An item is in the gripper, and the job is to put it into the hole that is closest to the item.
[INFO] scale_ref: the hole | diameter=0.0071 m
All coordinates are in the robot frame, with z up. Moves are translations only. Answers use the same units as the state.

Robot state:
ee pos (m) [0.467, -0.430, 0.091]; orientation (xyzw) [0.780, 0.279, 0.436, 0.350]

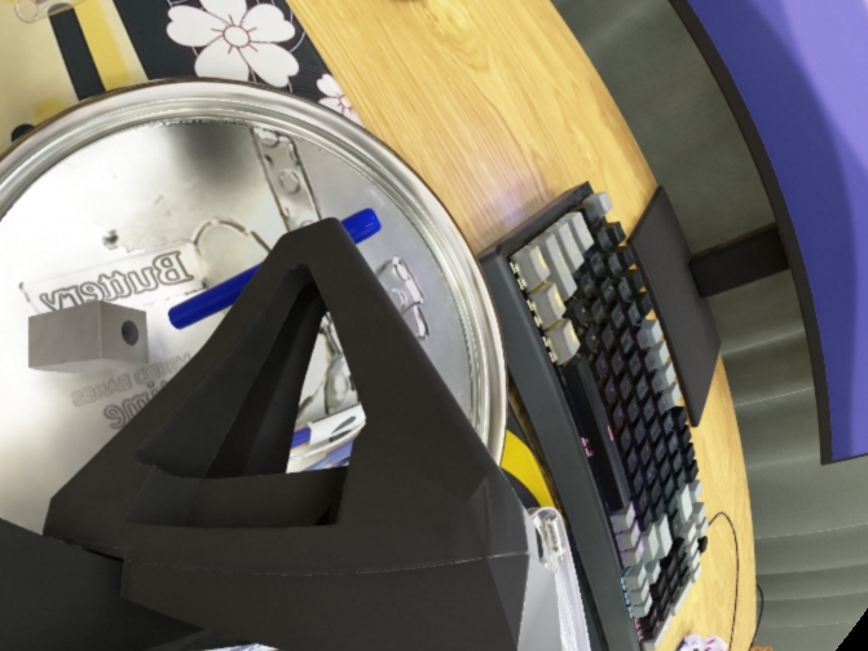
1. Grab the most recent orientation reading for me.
[0.780, 0.279, 0.436, 0.350]

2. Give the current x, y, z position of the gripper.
[0.467, -0.430, 0.091]
